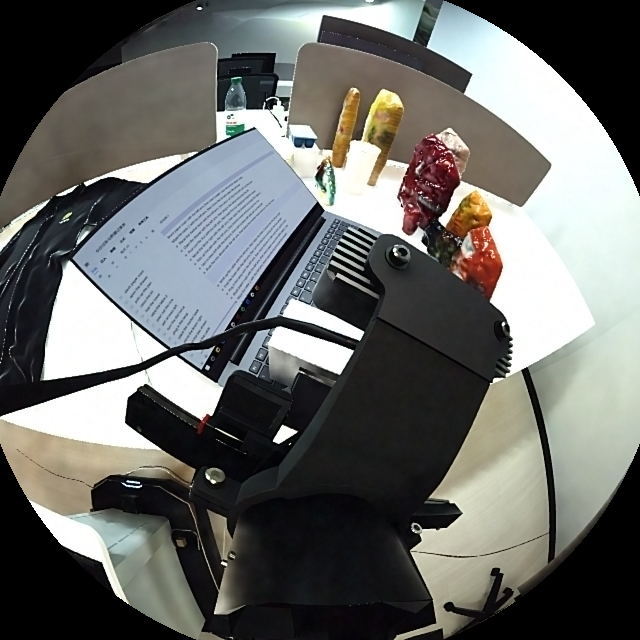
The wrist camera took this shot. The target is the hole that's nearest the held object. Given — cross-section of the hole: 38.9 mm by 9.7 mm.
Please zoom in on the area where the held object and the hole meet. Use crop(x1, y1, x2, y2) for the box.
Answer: crop(260, 340, 380, 460)
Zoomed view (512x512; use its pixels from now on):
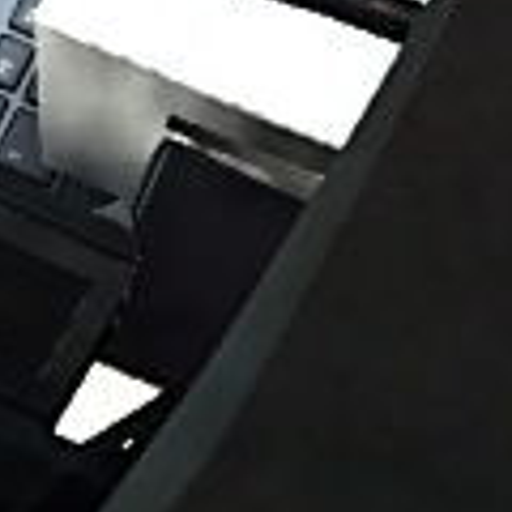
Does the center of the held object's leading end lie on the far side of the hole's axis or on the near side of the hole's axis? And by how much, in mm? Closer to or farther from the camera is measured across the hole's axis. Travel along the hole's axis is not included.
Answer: Can't tell exactly from this view: probably between 7.0 mm to the near side and 4.0 mm to the far side. A closer look or another angle would help.
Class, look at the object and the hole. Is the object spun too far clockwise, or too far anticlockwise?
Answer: clockwise
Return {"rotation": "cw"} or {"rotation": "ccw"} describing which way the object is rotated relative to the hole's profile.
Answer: {"rotation": "cw"}
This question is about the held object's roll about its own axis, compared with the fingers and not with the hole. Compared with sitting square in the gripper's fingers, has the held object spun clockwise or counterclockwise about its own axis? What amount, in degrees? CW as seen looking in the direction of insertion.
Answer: Clockwise, 1°
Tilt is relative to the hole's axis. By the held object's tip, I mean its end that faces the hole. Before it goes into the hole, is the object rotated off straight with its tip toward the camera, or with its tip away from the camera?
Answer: It's rotated with its tip away from the camera.
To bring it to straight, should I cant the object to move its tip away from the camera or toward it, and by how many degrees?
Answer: Tip toward the camera, 7°
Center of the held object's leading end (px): [255, 186]
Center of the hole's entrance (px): [265, 162]
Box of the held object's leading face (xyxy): [152, 132, 358, 235]
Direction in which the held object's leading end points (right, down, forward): [0.31, -0.73, 0.61]
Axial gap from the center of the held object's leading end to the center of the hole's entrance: 6.4 mm
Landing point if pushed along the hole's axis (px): [267, 154]
